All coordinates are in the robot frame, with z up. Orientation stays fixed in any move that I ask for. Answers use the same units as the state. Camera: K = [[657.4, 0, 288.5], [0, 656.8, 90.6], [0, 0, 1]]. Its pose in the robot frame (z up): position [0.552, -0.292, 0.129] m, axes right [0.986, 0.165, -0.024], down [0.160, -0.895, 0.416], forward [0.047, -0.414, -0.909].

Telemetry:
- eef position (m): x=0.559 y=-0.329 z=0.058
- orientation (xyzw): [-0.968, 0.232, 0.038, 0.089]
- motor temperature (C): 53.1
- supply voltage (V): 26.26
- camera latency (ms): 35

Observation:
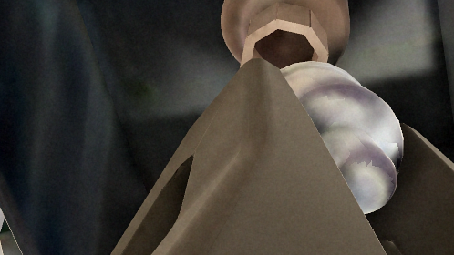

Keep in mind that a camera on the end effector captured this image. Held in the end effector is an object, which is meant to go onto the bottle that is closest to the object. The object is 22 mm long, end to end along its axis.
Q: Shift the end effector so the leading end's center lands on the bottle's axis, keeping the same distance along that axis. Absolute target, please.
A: x=0.555 y=-0.327 z=0.058

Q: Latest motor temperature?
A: 53.1 C
